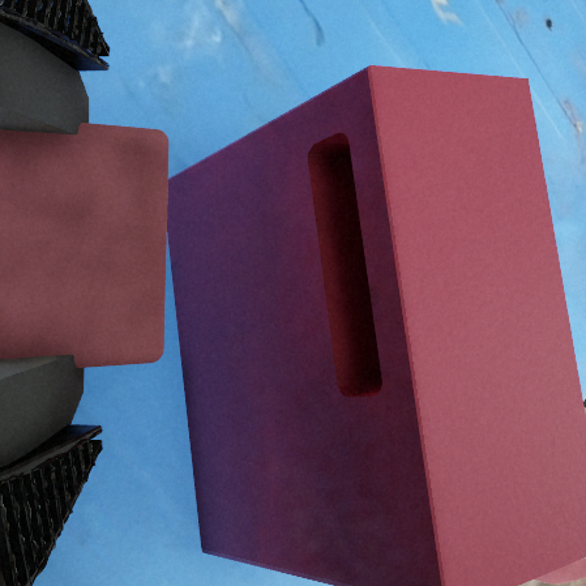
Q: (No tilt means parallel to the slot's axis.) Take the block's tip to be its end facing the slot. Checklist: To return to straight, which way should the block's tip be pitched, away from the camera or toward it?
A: The tip should be pitched 3° away from the camera.
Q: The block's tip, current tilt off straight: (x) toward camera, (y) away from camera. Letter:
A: x
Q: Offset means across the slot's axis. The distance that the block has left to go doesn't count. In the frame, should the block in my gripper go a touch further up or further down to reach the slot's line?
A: down
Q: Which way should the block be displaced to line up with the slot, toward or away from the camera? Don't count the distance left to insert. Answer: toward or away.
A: toward
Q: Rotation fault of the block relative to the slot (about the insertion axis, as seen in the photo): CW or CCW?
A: CW
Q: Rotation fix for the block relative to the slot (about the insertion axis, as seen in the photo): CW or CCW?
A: CCW
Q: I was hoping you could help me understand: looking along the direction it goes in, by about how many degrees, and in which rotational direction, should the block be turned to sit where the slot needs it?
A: 9° counterclockwise
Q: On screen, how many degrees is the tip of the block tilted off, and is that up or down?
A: 4°, down
